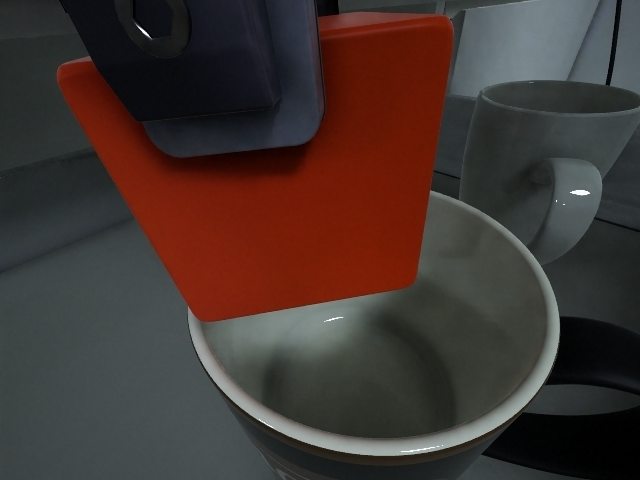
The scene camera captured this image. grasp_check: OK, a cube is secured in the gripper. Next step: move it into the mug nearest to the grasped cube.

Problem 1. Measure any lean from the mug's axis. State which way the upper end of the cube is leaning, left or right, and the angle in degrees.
Left, 2 degrees

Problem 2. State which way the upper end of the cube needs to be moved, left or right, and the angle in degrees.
Right, 2 degrees

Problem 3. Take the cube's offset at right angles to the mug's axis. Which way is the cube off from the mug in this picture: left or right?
left

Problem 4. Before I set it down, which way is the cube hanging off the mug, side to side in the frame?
Left

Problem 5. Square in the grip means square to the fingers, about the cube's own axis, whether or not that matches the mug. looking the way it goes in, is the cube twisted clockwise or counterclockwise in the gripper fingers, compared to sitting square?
counterclockwise

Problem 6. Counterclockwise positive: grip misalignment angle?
+14°

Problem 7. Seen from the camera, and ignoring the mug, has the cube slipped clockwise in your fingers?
No

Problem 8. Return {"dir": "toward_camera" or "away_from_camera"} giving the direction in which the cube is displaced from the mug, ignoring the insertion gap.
{"dir": "away_from_camera"}

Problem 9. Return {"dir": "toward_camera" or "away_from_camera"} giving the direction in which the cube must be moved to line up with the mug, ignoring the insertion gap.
{"dir": "toward_camera"}
